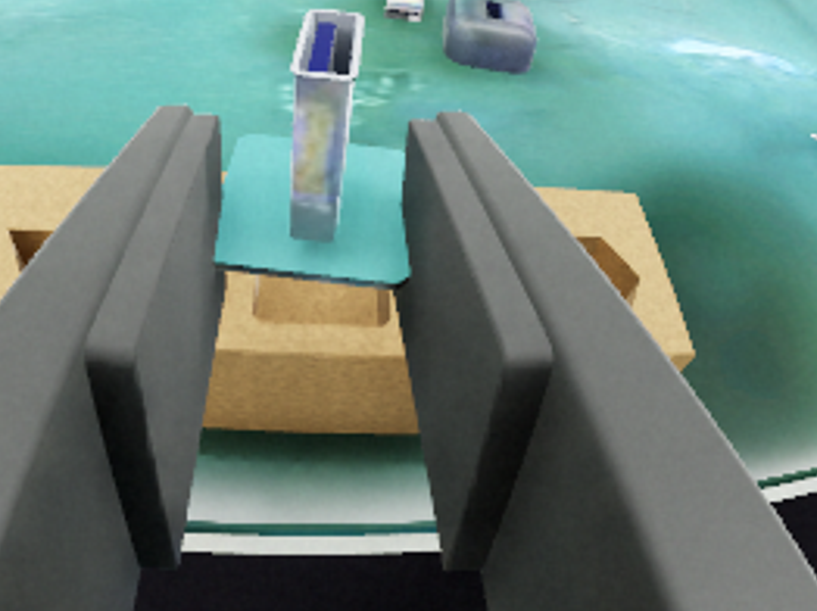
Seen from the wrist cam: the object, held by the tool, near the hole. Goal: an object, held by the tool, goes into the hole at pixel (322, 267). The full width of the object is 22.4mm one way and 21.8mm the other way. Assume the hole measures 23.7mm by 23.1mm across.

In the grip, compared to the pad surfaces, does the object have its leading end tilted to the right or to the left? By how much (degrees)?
1° left
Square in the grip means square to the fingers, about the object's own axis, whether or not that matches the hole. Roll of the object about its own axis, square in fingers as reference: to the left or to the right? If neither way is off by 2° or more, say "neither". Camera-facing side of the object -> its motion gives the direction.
left
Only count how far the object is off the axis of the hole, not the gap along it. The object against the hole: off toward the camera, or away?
toward the camera
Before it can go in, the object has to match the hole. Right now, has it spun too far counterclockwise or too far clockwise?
clockwise
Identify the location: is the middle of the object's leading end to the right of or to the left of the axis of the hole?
left
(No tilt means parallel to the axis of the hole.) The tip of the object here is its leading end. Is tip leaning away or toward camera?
toward
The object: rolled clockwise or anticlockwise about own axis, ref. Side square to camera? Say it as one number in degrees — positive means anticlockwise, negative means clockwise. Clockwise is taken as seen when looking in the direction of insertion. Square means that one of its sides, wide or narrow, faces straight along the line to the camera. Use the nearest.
-3
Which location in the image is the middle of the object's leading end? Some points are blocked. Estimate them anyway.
(314, 215)
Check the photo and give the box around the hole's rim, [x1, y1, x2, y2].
[251, 215, 391, 326]
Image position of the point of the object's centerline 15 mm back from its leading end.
(322, 108)
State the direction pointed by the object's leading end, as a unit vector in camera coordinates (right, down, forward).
[-0.05, 0.71, 0.70]
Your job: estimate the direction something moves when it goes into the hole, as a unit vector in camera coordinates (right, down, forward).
[-0.05, 0.66, 0.75]
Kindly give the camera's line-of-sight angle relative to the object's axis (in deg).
47
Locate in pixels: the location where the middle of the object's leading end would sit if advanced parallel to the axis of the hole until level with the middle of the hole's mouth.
(303, 362)
